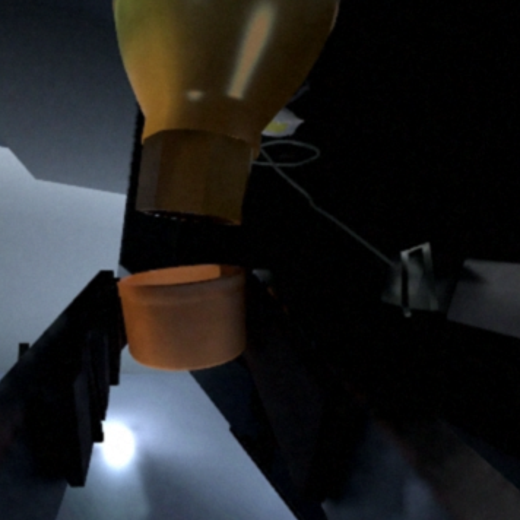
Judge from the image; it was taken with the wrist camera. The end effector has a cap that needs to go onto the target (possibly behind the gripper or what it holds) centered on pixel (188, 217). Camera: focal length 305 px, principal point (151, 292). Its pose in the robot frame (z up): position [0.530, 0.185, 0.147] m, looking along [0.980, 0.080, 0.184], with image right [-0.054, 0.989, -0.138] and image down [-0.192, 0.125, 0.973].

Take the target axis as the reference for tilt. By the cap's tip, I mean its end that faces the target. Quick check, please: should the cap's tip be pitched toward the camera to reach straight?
No
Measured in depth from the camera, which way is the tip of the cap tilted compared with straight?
Toward the camera
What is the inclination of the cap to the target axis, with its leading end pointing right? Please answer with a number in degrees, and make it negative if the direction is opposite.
-14
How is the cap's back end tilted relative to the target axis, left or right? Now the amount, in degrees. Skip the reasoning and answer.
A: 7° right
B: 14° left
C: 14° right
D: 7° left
C
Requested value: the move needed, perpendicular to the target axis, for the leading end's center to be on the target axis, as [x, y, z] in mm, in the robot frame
[-0.2, 0.0, 0.0]
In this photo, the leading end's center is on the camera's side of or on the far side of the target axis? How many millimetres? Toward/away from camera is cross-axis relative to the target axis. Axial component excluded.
Can't tell exactly from this view: probably between 3.0 mm to the camera's side and 18.0 mm to the far side. A closer look or another angle would help.
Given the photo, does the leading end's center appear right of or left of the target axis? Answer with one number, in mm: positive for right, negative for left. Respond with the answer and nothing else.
0.0
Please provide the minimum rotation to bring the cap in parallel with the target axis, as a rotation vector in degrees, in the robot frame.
[15, 1, 0]
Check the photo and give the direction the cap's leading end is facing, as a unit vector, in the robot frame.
[0.01, -0.25, -0.97]
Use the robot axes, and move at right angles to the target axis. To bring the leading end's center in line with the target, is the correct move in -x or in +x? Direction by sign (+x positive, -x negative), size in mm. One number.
-0.2
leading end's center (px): (179, 274)
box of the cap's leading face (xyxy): [117, 264, 244, 287]
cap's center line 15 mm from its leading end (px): (185, 331)
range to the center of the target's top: 7.5 cm
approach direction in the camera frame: [0.14, -0.97, -0.18]
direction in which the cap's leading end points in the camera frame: [-0.11, -0.98, -0.19]
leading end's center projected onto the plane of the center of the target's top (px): (188, 217)
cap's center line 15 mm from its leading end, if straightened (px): (170, 331)
